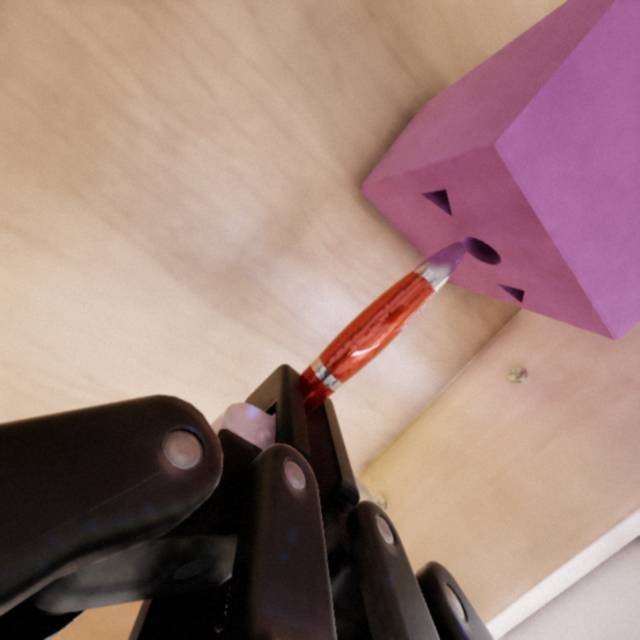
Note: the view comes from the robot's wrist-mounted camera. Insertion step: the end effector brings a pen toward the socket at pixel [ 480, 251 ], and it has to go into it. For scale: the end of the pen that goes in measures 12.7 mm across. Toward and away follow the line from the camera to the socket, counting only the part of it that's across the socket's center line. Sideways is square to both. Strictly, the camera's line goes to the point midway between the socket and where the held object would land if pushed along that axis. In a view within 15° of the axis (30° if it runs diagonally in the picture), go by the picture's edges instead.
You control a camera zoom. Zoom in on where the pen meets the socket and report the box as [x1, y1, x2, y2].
[330, 150, 560, 380]
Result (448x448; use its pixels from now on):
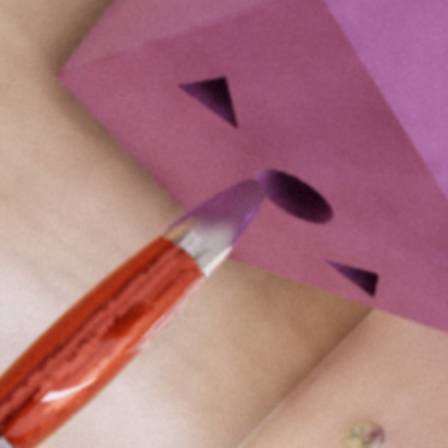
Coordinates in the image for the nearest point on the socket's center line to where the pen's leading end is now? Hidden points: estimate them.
(270, 221)
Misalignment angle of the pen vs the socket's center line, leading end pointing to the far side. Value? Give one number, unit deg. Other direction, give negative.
4.0
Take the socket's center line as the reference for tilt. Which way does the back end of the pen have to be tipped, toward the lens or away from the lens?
Away from the lens
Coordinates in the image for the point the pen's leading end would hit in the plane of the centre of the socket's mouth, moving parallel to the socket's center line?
(281, 159)
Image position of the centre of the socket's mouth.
(292, 196)
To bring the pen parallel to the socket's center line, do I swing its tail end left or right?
right
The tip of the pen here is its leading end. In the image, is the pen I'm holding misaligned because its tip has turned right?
Yes
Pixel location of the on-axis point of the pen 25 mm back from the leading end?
(132, 303)
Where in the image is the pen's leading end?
(256, 186)
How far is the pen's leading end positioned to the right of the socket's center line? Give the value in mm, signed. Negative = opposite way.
-5.0
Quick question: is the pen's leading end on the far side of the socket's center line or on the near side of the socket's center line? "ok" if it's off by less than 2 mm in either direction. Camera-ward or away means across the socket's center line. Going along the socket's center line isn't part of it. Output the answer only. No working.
near side
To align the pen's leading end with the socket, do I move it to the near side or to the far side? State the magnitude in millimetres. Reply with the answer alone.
8.9 mm to the far side
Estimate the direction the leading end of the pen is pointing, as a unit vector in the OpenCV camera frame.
[0.71, -0.70, -0.12]
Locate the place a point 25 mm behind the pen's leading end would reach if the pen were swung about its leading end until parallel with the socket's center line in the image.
(143, 314)
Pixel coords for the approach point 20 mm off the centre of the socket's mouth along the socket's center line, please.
(206, 291)
